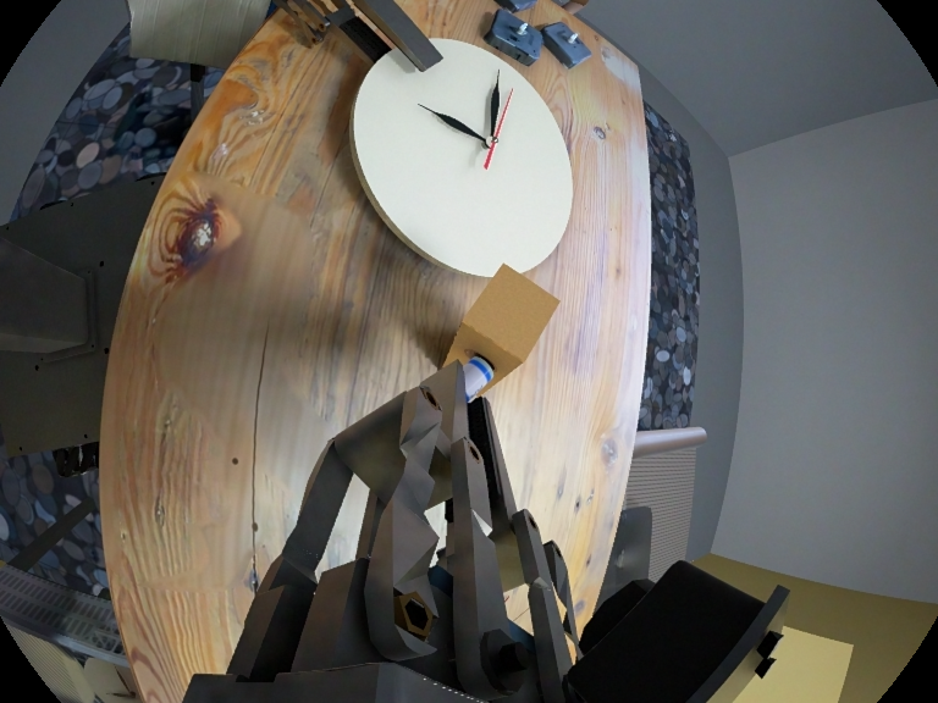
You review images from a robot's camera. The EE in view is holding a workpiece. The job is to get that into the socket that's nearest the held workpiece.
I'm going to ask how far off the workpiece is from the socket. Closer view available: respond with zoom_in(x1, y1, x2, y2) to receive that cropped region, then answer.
zoom_in(420, 320, 550, 450)
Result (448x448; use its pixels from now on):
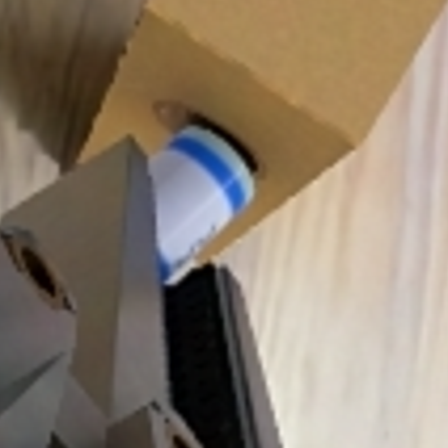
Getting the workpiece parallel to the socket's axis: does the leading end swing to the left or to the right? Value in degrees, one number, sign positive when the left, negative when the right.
12
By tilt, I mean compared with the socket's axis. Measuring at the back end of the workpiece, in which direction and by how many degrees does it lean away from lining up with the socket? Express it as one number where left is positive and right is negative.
+12°
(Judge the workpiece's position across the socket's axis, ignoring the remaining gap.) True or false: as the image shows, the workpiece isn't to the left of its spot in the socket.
True
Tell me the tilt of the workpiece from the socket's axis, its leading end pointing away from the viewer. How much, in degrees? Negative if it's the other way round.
7
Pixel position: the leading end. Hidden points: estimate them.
(219, 162)
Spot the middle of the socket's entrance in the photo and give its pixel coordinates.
(209, 140)
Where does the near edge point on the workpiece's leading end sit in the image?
(232, 146)
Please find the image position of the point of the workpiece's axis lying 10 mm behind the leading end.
(172, 207)
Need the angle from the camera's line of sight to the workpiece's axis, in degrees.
66°
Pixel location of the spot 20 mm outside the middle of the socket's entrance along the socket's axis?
(136, 251)
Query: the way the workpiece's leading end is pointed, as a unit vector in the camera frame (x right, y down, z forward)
[0.67, -0.62, 0.41]
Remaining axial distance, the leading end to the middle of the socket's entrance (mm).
3 mm
